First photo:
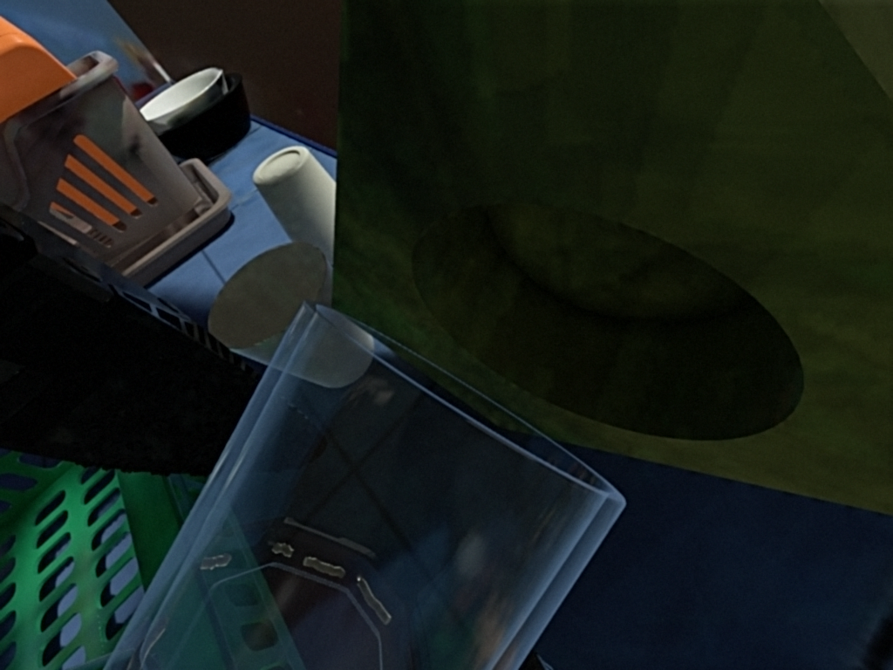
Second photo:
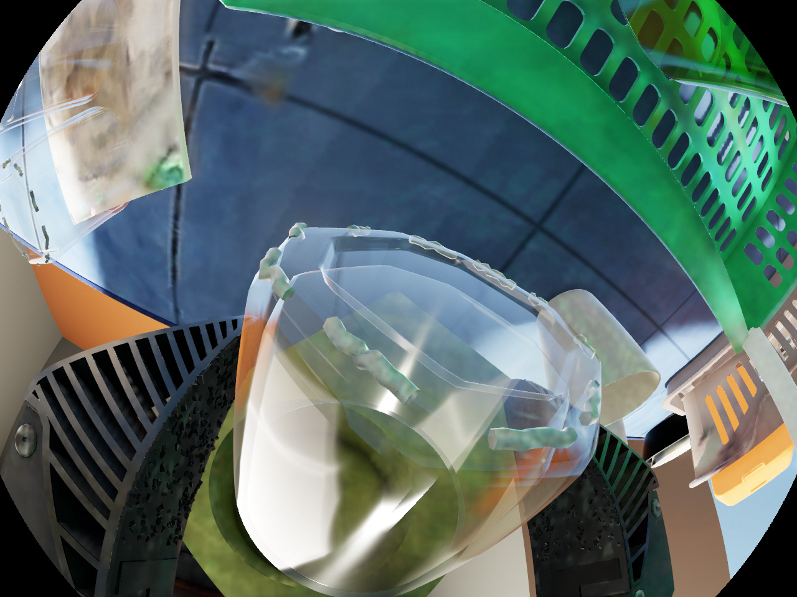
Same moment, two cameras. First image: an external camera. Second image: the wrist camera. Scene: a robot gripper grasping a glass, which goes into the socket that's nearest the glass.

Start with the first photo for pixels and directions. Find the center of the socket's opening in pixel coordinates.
(553,347)

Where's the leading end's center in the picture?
(458,387)

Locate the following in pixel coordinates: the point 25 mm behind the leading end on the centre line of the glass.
(399,484)

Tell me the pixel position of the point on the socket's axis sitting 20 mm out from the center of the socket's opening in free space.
(512,426)

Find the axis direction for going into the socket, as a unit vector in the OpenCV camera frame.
[0.52, -0.79, 0.32]

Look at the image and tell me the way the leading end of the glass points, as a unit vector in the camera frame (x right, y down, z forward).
[0.52, -0.85, 0.06]

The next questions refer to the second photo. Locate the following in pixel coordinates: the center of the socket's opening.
(311,488)

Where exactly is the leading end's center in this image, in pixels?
(357,485)

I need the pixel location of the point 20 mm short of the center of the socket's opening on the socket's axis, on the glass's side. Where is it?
(310,475)

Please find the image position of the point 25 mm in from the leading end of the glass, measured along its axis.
(383,442)

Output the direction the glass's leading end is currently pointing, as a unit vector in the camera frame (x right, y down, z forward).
[-0.34, 0.85, 0.41]

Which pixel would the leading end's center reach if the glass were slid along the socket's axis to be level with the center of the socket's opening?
(351,494)

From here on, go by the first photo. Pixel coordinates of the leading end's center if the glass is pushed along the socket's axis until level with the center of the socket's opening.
(495,325)

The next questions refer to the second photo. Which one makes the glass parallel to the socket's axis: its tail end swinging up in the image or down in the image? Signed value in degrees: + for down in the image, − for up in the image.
14

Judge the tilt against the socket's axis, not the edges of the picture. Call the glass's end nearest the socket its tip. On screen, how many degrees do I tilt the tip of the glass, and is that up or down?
14°, up

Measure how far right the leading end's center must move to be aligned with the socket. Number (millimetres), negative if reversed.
-15

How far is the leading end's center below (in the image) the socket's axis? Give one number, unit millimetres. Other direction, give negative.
0

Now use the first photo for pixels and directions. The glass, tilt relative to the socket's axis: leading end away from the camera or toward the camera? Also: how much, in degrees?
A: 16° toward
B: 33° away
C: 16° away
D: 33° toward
A
